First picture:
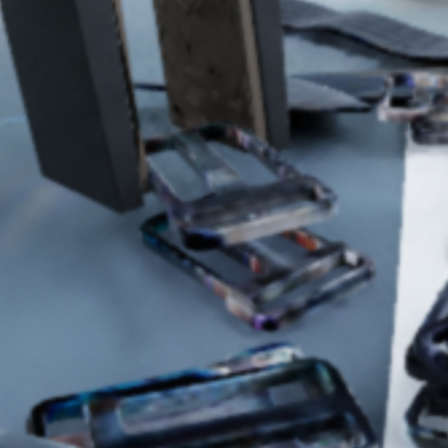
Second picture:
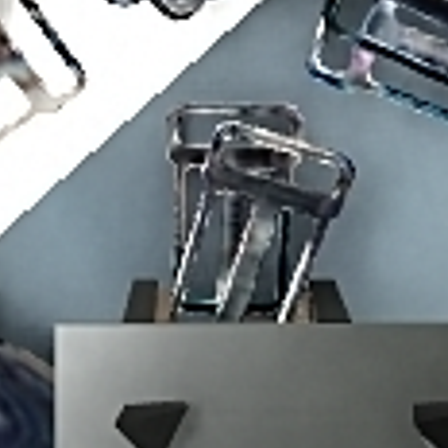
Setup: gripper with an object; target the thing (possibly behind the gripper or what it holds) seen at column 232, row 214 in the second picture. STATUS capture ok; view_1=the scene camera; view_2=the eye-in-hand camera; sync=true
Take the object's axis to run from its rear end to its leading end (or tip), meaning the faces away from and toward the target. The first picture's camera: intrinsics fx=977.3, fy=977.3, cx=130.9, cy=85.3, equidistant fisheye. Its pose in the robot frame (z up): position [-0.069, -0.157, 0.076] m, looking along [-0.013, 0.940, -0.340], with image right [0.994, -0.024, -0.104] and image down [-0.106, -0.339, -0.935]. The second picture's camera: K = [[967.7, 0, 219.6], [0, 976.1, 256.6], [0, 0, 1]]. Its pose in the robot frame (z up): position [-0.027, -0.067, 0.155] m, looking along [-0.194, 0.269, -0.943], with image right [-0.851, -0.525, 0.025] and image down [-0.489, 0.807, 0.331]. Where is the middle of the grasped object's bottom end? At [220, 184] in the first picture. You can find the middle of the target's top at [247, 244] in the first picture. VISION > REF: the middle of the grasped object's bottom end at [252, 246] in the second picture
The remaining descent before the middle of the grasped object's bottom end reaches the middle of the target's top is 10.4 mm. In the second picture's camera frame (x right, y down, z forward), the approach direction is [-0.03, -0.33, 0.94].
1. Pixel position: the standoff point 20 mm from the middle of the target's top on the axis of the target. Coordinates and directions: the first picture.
[239, 120]
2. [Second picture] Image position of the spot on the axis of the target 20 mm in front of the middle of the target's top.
[237, 255]
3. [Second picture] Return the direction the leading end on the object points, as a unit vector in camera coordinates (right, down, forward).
[-0.02, -0.36, 0.93]
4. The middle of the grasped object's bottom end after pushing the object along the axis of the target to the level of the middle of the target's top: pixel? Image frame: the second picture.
[248, 226]
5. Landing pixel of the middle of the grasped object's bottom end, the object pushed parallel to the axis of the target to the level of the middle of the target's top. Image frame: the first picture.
[225, 246]
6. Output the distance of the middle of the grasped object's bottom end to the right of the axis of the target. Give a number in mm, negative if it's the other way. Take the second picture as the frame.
+2
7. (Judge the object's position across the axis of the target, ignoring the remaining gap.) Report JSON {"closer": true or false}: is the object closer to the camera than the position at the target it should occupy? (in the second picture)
{"closer": false}
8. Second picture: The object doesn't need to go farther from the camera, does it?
No, it doesn't.
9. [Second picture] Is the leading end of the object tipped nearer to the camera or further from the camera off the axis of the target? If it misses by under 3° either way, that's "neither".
neither
